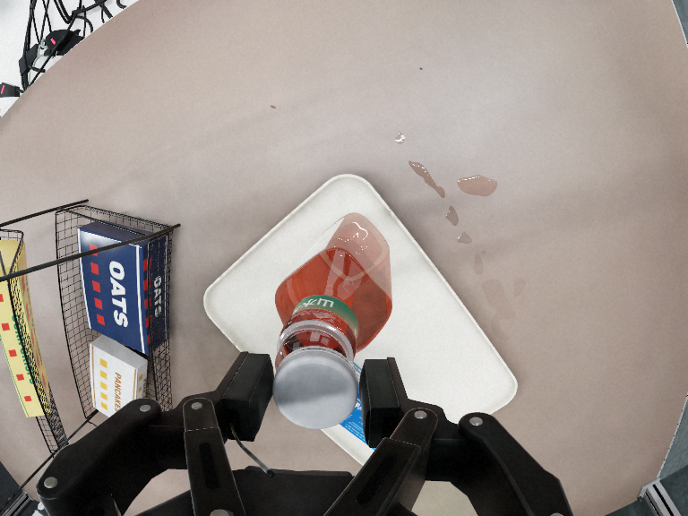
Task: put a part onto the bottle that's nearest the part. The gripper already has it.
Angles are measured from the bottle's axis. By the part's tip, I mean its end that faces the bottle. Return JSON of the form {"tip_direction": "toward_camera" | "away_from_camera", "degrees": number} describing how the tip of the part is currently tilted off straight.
{"tip_direction": "away_from_camera", "degrees": 11}

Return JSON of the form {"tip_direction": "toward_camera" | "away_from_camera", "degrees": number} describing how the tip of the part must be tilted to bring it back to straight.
{"tip_direction": "toward_camera", "degrees": 11}

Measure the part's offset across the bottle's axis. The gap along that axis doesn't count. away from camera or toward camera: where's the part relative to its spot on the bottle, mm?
away from camera, 2.1 mm

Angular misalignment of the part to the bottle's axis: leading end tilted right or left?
left

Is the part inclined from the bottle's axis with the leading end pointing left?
yes

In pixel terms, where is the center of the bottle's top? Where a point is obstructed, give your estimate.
(309, 369)

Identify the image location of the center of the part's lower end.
(316, 384)

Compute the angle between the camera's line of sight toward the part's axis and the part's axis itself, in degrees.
28

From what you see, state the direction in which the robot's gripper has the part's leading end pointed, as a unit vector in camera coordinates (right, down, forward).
[0.00, -0.12, 0.99]

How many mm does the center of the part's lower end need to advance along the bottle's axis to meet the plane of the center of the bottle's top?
6.7 mm

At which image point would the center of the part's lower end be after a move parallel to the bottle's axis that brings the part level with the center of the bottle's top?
(318, 376)
